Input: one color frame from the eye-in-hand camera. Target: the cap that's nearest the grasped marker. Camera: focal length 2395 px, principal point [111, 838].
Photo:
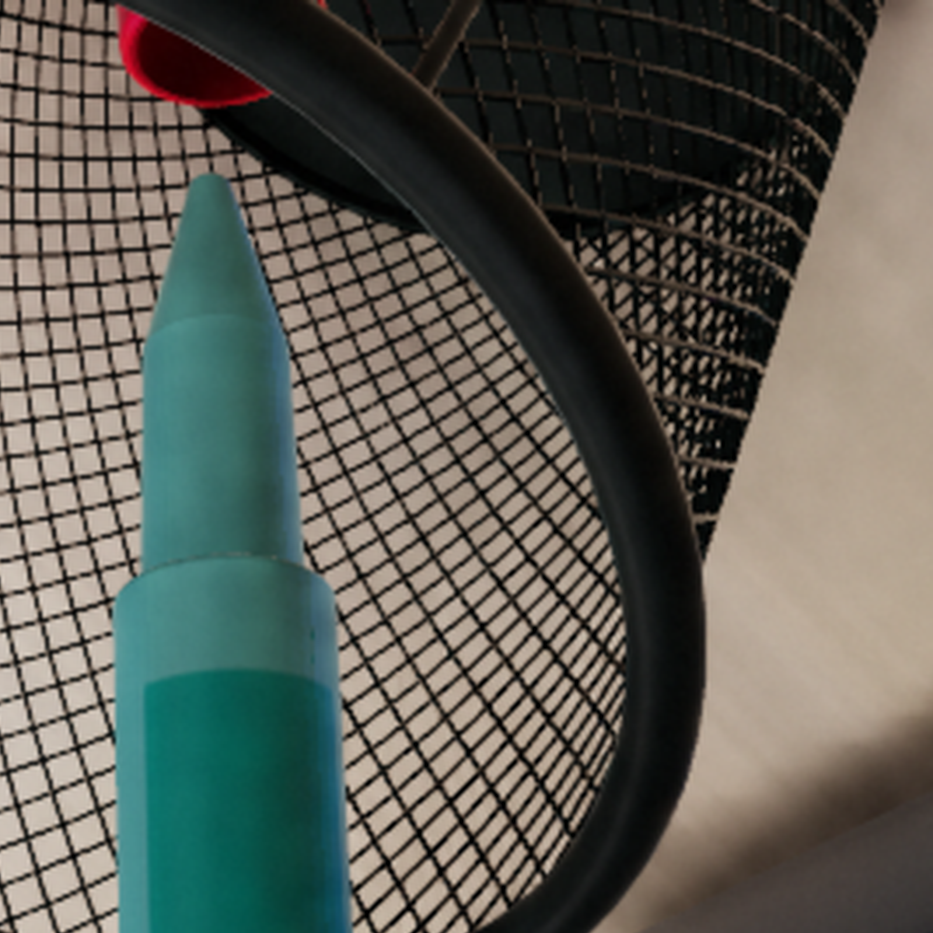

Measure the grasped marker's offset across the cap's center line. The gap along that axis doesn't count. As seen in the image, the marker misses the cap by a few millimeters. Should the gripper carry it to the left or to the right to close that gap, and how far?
To the right, 2.4 mm
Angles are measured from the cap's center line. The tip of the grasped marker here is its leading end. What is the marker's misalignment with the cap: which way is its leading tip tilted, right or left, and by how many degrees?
Right, 4 degrees
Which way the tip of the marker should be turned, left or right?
It should be turned to the left.
